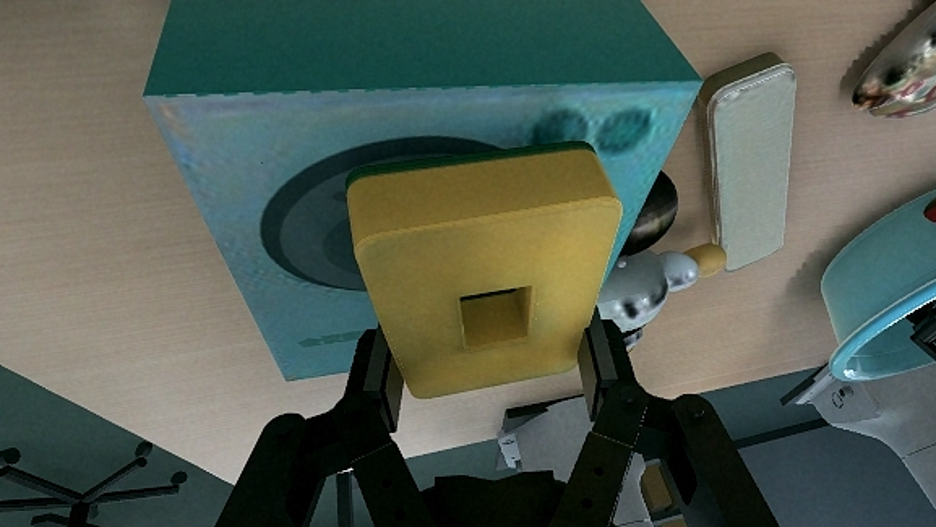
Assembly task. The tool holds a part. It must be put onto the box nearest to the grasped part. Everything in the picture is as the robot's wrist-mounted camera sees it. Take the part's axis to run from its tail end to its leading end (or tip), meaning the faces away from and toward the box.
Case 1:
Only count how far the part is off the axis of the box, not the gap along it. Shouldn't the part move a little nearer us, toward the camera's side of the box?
No
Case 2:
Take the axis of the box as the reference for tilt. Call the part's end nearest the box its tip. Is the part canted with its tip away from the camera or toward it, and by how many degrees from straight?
Tip toward the camera, 2.4°
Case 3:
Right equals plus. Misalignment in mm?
11 mm
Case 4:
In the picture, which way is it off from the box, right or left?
right
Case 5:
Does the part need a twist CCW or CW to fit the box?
It needs a 6.4° twist CW.
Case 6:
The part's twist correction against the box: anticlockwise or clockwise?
The twist correction is clockwise.
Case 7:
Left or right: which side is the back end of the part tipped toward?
Left
